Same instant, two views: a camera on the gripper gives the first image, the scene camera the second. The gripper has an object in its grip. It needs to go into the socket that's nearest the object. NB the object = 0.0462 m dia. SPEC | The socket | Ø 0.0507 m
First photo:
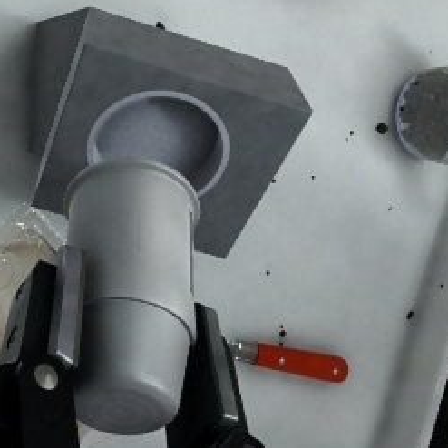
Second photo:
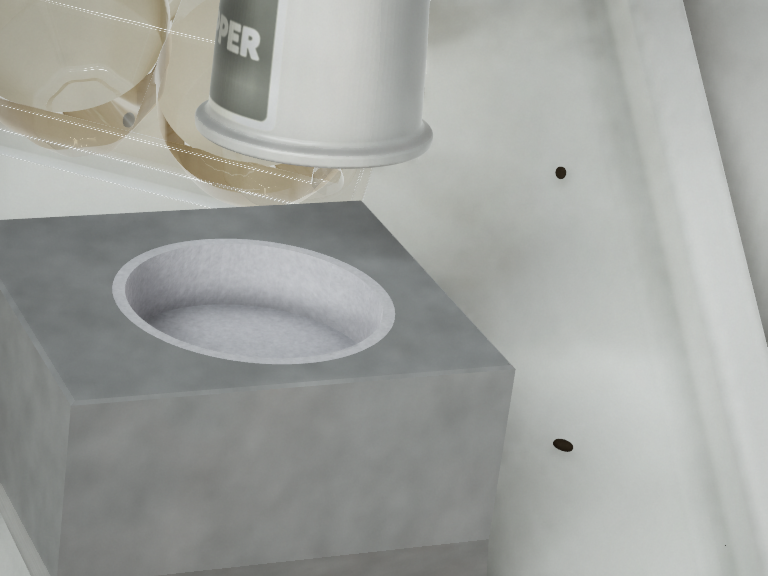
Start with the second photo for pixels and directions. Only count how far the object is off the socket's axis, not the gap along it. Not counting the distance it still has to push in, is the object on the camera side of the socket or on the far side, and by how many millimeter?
On the far side, 7 mm.
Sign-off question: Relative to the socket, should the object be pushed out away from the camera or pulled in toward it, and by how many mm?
In toward the camera, 7 mm
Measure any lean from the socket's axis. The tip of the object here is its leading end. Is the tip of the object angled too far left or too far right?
Too far right
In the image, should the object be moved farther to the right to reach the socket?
No
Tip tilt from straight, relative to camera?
6° toward the camera.
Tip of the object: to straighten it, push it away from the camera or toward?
Away
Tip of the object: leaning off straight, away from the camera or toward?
Toward
